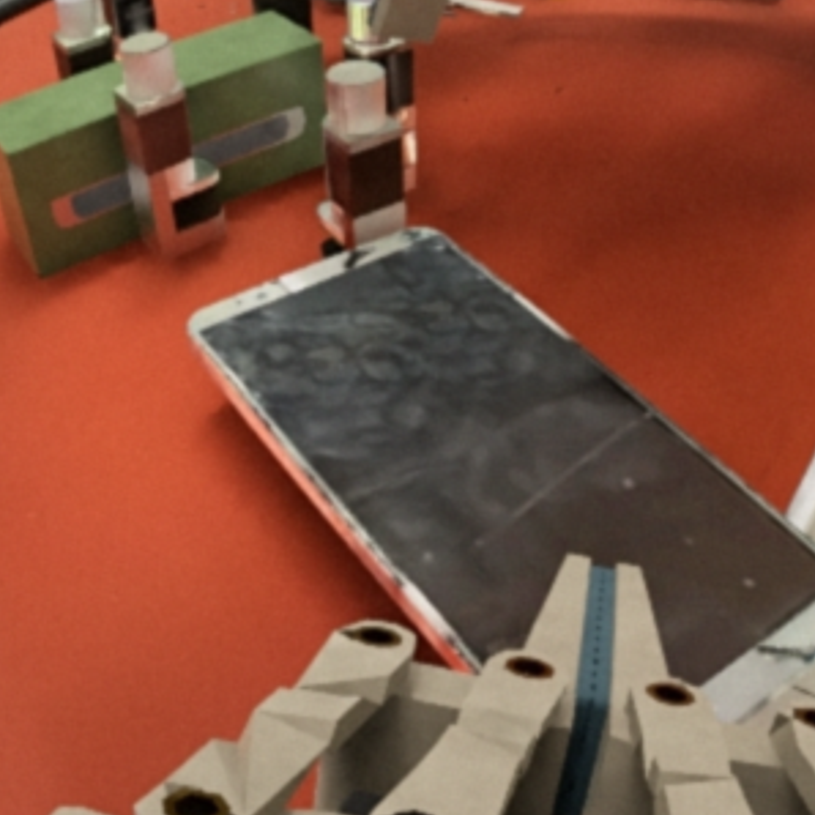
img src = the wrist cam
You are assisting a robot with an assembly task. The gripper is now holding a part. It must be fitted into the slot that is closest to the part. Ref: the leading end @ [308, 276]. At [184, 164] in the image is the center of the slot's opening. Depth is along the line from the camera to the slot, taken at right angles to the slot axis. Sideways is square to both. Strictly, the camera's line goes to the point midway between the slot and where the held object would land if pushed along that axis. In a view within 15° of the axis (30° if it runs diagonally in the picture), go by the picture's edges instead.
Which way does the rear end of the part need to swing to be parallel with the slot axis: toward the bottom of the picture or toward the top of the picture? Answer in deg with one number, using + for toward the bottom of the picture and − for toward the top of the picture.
-1
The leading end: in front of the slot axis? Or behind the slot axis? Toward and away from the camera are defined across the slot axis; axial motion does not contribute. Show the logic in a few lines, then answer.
Leading end at [308, 276], slot at [184, 164]
Gap along the axis ≈ 77.9 mm
Pushed straight in, it lands at [178, 159]
Its miss has a component of 7.9 px toward the viewer
Scale that way ≈ 2.55 px/mm
Offset = 7.9 / 2.55 = 3.1 mm
Answer: in front
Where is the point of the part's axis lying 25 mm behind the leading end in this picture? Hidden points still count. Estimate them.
[360, 326]
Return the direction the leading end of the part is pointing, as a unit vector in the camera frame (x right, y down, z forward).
[-0.56, -0.58, 0.59]
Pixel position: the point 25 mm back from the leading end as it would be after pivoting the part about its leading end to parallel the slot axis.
[362, 325]
